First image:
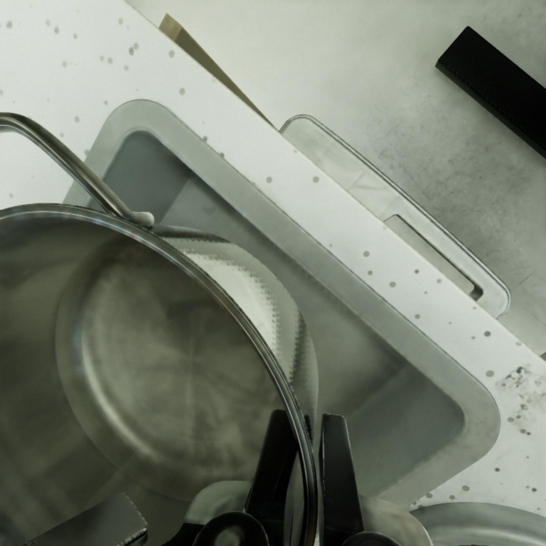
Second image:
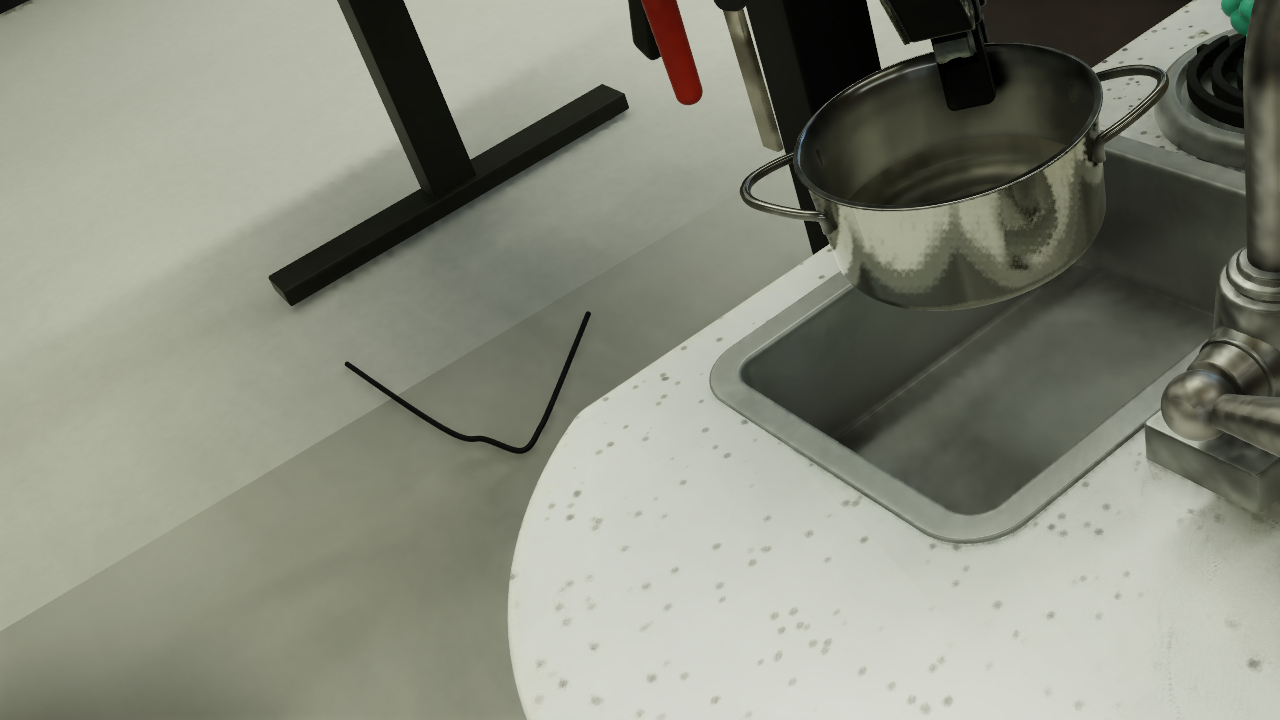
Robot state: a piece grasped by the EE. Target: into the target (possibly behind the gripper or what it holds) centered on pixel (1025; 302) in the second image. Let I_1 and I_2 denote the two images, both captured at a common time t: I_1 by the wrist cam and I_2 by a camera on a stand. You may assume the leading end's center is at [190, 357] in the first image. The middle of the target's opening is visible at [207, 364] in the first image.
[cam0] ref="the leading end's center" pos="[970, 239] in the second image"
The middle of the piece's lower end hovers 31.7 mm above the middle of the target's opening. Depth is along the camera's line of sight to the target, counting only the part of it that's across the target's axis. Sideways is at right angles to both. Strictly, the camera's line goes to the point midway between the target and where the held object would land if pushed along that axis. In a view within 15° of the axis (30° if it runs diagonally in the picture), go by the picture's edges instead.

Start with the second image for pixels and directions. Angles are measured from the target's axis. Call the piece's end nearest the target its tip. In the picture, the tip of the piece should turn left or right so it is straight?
left
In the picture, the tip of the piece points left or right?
right
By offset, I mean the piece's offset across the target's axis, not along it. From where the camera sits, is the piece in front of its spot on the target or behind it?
behind
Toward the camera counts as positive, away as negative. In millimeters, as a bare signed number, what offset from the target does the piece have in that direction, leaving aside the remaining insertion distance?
-11
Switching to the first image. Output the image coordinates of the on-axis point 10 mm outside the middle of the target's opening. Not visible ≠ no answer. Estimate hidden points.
[199, 372]
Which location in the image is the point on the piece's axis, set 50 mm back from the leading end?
[105, 426]
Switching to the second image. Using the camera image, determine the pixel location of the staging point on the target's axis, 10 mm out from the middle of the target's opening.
[1022, 284]
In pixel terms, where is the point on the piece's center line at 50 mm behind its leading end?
[948, 143]
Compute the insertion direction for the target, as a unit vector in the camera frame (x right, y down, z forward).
[0.29, 0.77, 0.57]
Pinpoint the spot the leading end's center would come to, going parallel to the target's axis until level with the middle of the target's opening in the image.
[981, 295]
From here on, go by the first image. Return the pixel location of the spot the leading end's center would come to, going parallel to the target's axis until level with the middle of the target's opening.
[219, 331]
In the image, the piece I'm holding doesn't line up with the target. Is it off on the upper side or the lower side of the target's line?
upper
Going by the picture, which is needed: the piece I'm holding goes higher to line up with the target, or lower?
lower
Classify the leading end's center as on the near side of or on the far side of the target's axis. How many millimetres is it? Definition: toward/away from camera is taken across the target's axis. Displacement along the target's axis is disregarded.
near side, 20 mm
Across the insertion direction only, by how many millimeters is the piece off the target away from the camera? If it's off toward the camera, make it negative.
-20 mm
